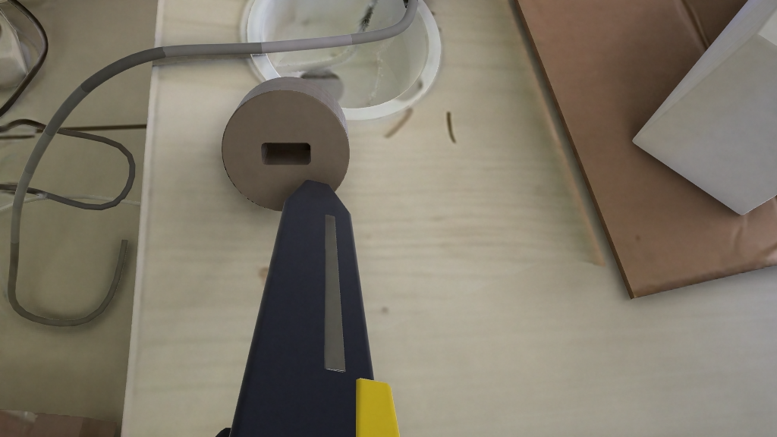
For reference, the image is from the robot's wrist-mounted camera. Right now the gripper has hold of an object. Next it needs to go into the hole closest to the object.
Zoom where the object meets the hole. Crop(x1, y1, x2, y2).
crop(230, 100, 400, 270)
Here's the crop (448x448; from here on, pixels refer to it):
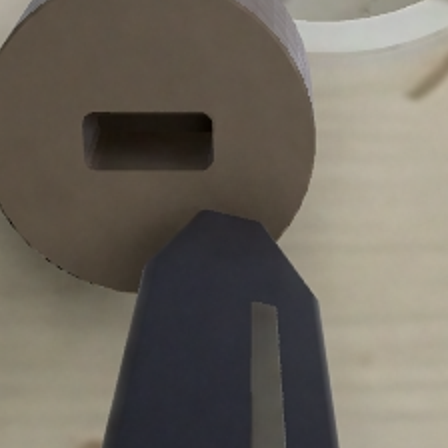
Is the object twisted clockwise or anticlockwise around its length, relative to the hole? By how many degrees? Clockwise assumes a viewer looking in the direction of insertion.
clockwise, 15°
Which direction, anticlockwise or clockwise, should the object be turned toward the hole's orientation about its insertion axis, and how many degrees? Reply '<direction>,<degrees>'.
anticlockwise,15
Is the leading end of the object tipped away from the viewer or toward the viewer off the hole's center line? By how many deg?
toward, 1°
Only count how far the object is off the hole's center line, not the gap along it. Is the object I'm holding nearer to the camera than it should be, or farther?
It's farther than it should be.
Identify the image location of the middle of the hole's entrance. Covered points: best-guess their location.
[148, 141]
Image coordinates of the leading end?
[230, 224]
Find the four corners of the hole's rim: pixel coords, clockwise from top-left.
[81, 112], [212, 112], [213, 170], [84, 170]
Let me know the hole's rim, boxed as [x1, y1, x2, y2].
[81, 112, 213, 170]
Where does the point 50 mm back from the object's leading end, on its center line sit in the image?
[220, 419]
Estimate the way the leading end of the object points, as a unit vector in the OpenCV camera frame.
[-0.09, -0.40, 0.91]
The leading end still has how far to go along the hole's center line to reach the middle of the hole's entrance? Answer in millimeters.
4.6 mm
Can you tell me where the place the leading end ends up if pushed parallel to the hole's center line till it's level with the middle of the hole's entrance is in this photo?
[231, 212]
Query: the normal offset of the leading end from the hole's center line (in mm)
13.1 mm
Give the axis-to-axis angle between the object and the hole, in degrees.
1°
